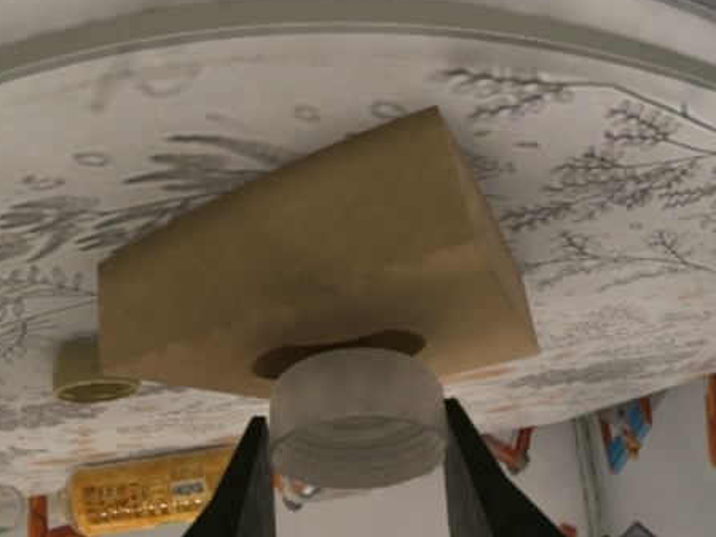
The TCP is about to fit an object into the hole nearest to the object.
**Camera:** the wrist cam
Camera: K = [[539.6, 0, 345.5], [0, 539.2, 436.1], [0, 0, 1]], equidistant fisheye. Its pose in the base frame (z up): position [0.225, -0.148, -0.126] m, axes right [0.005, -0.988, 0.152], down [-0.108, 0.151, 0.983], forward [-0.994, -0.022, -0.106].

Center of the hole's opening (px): x=338, y=358
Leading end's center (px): x=356, y=393
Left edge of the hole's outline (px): x=252, y=372
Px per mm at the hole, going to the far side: 1.1
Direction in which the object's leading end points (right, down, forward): [-0.04, -0.90, 0.43]
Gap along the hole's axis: 8.8 mm

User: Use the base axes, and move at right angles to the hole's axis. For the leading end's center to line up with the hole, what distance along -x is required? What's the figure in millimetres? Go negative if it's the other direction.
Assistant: -1.0

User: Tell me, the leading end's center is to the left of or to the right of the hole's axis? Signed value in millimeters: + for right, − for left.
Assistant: 2.8

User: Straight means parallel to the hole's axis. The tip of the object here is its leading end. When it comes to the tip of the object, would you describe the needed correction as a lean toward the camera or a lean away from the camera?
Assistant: Toward

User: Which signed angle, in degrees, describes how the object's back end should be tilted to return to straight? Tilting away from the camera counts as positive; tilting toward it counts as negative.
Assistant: +20°

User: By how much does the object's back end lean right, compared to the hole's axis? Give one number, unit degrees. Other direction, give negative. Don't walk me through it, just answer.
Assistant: -5

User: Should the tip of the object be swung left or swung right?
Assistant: It should be swung left.

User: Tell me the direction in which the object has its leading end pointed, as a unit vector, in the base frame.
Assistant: [-0.33, -0.11, -0.94]

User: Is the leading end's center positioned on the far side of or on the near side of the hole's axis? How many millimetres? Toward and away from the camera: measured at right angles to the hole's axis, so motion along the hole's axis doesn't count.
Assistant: 1.1 mm to the far side
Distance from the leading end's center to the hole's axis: 3.0 mm
